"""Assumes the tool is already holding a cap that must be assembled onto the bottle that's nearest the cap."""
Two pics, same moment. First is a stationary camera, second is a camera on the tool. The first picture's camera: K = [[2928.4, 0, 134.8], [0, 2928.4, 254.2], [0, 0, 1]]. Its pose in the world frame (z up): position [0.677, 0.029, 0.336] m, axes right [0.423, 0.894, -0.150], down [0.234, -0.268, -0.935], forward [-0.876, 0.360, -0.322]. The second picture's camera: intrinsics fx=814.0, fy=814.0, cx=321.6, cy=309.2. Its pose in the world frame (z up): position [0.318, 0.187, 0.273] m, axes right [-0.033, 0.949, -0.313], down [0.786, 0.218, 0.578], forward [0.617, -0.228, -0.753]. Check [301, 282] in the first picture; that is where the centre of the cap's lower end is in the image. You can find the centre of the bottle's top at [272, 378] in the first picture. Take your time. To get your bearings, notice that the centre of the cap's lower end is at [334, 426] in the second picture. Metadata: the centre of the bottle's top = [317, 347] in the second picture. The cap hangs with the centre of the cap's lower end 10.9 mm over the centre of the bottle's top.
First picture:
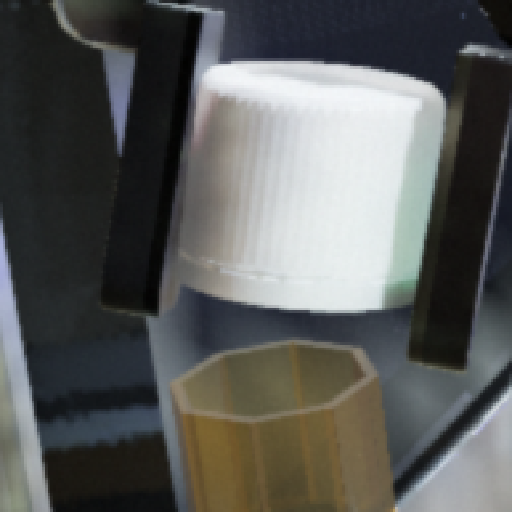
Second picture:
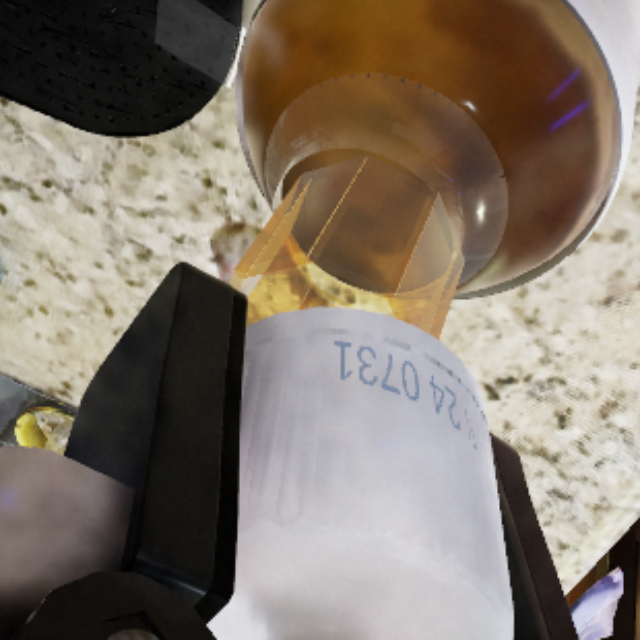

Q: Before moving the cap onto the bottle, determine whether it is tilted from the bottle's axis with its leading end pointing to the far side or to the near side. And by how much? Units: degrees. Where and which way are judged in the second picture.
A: far side, 5 deg
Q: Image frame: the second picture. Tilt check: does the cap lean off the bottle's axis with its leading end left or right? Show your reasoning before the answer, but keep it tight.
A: Leading end at [334, 426]
20 mm back along its center line: [320, 599]
If it were straight, that would be at [262, 590]
The difference has a component of 55.6 px right
At about 12.09 px/mm, that's 55.6 / 12.09 = 4.6 mm
Its tail end leans asin(4.6 / 20) = 13° that way, so its leading end points left
=> left
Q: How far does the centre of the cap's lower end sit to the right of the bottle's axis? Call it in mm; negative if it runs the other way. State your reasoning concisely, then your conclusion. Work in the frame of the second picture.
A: Leading end at [334, 426], bottle at [317, 347]
Gap along the axis ≈ 10.9 mm
Pushed straight on, it lands at [364, 359]
Its miss has a component of 47.6 px right
Scale that way ≈ 8.87 px/mm
Offset = 47.6 / 8.87 = 5.4 mm
=> 5.4
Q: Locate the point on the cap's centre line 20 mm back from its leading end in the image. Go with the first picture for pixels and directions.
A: [314, 118]
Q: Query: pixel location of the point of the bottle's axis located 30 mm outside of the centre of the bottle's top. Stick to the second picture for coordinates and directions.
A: [206, 561]
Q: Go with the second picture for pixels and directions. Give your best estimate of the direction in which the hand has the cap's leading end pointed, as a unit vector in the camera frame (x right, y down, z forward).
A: [0.07, -0.60, 0.80]
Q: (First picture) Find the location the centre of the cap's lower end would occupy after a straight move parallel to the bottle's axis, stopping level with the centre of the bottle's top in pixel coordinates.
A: [313, 366]
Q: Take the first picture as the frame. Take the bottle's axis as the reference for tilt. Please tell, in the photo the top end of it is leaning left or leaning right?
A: right
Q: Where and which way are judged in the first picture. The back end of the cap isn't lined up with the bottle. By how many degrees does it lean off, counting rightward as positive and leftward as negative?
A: +12°
